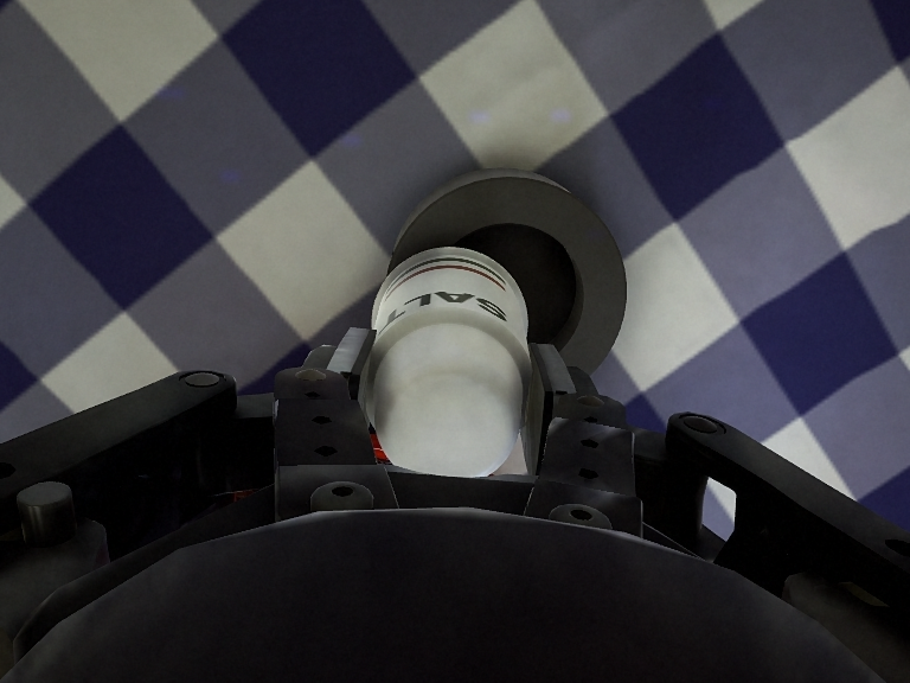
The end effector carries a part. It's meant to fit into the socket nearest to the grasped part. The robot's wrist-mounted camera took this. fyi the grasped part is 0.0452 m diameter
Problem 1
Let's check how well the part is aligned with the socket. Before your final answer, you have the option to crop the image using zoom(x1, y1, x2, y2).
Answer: zoom(190, 120, 620, 550)
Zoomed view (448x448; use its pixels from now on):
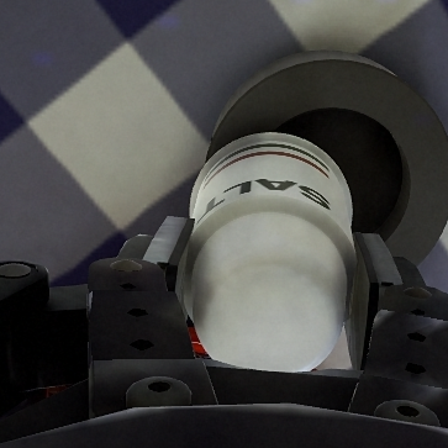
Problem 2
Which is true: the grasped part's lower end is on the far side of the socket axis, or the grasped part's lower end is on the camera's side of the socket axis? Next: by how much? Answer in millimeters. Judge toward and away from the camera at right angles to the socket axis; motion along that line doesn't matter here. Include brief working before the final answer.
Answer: Leading end at x=271, y=211, socket at x=329, y=188
Gap along the axis ≈ 3.2 mm
Pushed straight in, it lands at x=270, y=207
Its miss has a component of 7.2 px away from the camera
Scale that way ≈ 3.38 px/mm
Offset = 7.2 / 3.38 = 2.1 mm
Answer: Far side, 2.1 mm
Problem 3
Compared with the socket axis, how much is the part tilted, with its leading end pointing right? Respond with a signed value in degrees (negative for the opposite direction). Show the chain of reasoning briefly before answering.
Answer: Leading end at x=271, y=211
50 mm back along its center line: x=269, y=279
If it were straight, that would be at x=275, y=279
The difference has a component of 5.7 px left
At about 4.59 px/mm, that's 5.7 / 4.59 = 1.2 mm
Its rear end leans asin(1.2 / 50) = 1° that way, so its leading end points right
Answer: 1
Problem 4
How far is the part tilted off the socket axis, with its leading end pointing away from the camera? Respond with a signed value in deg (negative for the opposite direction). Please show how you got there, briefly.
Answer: Leading end at x=271, y=211
50 mm back along its center line: x=269, y=279
If it were straight, that would be at x=275, y=279
The difference has a component of 1.2 px towards the camera
At about 4.26 px/mm, that's 1.2 / 4.26 = 0.3 mm
Its rear end leans asin(0.3 / 50) = 0° that way
Answer: 0
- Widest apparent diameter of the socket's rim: 163 px
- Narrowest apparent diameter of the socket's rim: 155 px
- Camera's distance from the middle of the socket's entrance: 21.3 cm
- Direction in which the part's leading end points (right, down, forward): [0.00, -0.32, 0.95]
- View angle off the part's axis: 17 degrees
